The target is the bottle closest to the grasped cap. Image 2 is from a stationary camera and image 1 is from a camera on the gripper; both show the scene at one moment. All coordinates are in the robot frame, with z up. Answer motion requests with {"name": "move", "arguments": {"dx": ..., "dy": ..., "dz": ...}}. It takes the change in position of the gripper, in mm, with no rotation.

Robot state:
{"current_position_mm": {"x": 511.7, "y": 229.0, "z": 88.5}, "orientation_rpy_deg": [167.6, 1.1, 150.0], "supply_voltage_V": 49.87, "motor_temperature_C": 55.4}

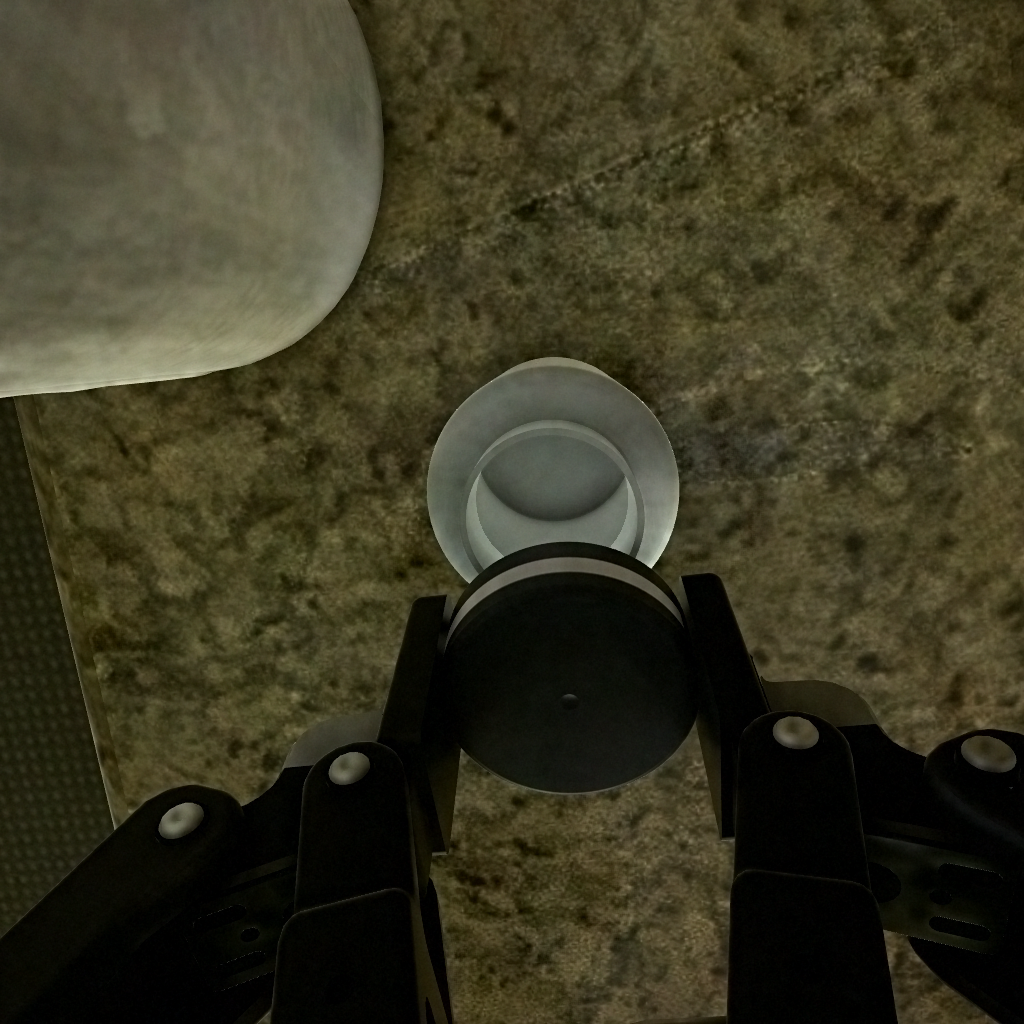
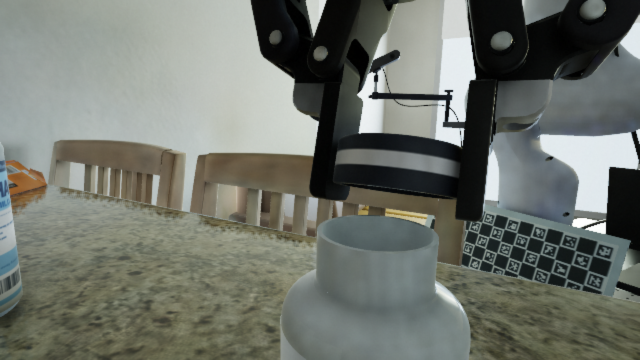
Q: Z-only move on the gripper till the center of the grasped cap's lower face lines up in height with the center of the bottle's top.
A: {"name": "move", "arguments": {"dx": 0.0, "dy": 0.0, "dz": -7.2}}

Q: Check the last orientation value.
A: [167.6, 1.1, 150.0]

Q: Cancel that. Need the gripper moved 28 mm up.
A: {"name": "move", "arguments": {"dx": 0.0, "dy": 0.0, "dz": 28.0}}
